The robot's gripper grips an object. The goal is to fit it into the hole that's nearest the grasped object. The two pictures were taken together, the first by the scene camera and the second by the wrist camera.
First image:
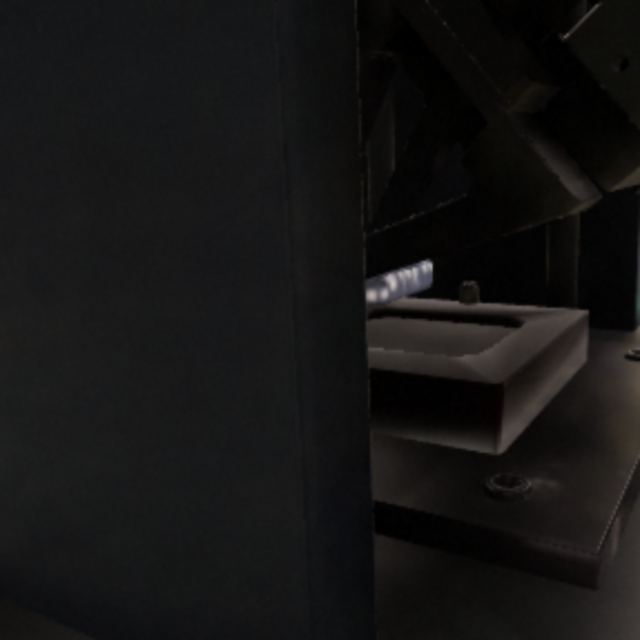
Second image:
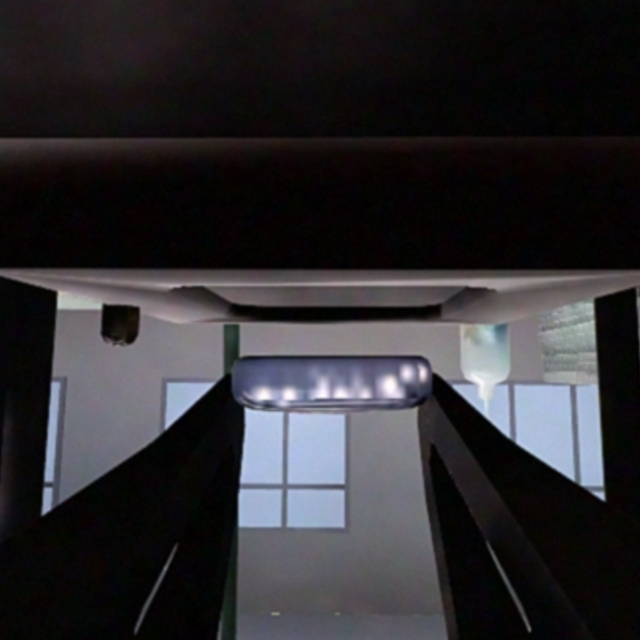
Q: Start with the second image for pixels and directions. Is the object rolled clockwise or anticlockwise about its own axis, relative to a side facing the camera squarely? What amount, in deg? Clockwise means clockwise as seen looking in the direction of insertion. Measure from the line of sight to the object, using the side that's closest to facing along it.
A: 2 degrees clockwise
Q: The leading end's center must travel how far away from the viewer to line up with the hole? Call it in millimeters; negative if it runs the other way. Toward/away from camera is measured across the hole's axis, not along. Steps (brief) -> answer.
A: The second image: leading end at (329, 357), hole at (334, 307)
The first image: leading end at (345, 291), hole at (416, 327)
Let g be the gap along the axis, d the offset away from the second image's camera, and s the offset to the right in the second image
s ≈ -0.9 mm
In the second image it looks 10.9 mm out along the axis: 0.99 g + 0.11 d = 10.9
In the first image it looks -20.6 mm across the axis (right is positive): -0.89 d - 0.46 s = -20.6
Solving: g = 8.4 mm, d = 23.6 mm
Answer: -23.6
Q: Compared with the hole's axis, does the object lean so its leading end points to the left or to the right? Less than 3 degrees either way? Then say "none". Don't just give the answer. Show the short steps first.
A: Leading end at (329, 357)
10 mm back along its center line: (330, 403)
If it were straight, that would be at (329, 403)
The difference has a component of 0.4 px to the right
At about 4.6 px/mm, that's 0.4 / 4.6 = 0.1 mm
Its back end leans asin(0.1 / 10) = 1° that way, so its leading end points to the left
Answer: none
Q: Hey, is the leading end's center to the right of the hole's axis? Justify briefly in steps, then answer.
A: Leading end at (329, 357), hole at (334, 307)
Gap along the axis ≈ 8.4 mm
Pushed straight in, it lands at (330, 319)
Its miss has a component of 4.3 px to the left
Scale that way ≈ 5.0 px/mm
Offset = 4.3 / 5.0 = 0.9 mm
Answer: No
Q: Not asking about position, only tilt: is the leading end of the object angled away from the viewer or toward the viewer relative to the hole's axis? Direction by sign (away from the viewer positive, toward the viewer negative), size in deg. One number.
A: 0
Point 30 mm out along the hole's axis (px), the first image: (414, 218)
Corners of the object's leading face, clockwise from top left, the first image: (243, 298), (323, 277), (442, 285), (374, 310)
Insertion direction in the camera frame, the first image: [0.03, 0.98, 0.21]
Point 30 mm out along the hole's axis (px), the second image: (333, 481)
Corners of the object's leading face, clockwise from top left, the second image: (226, 355), (439, 354), (400, 358), (253, 358)
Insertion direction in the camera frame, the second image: [0.01, -0.99, 0.13]
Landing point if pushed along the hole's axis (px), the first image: (346, 319)
